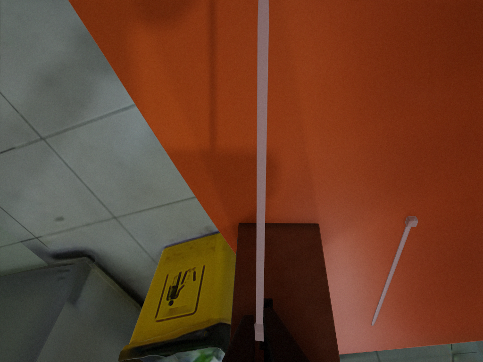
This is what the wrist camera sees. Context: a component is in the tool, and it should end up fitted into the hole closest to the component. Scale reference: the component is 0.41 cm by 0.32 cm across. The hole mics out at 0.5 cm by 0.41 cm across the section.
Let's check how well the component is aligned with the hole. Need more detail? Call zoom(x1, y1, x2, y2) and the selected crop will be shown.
zoom(190, 222, 330, 362)
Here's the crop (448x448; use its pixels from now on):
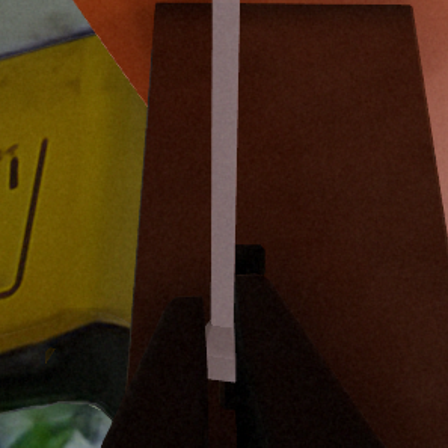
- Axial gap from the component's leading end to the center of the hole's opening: 11.3 mm
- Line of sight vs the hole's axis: 24°
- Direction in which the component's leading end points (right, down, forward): [0.02, 0.87, 0.49]
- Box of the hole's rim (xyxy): [218, 369, 267, 410]
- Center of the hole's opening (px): (243, 390)
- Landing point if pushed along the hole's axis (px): (221, 419)
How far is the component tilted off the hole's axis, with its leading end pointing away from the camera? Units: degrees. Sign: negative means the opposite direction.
-12
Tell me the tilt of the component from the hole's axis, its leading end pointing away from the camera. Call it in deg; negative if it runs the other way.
-12
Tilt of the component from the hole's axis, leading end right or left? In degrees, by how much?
1° left
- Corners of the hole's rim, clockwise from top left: (219, 369), (267, 371), (267, 410), (218, 409)
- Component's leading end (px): (220, 369)
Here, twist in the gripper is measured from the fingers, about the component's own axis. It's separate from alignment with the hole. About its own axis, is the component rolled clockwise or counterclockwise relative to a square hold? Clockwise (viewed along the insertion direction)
Clockwise
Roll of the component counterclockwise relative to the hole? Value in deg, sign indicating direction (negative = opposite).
-6
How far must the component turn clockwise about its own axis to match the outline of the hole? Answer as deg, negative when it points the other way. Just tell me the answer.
-6
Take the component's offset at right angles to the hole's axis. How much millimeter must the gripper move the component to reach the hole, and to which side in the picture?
2.3 mm to the right
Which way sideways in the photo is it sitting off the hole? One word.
left
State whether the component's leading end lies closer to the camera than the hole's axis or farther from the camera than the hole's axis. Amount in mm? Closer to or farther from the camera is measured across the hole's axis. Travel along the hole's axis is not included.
3.0 mm closer
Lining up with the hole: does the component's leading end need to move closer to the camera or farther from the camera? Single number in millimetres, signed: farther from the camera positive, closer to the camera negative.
3.0
